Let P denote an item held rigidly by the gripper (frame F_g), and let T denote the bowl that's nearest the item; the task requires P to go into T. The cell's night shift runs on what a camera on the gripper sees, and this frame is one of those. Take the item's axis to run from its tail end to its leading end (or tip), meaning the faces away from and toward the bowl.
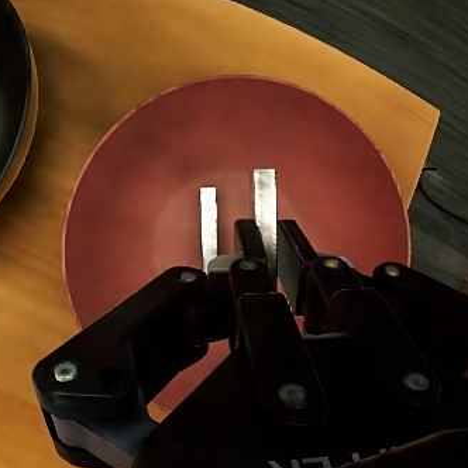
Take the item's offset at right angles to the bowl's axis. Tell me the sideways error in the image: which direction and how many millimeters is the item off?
Right, 3.7 mm

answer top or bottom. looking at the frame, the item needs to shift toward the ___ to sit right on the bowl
bottom

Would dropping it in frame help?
Yes

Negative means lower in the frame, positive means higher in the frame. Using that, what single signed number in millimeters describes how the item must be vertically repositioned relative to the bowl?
-8.0 mm
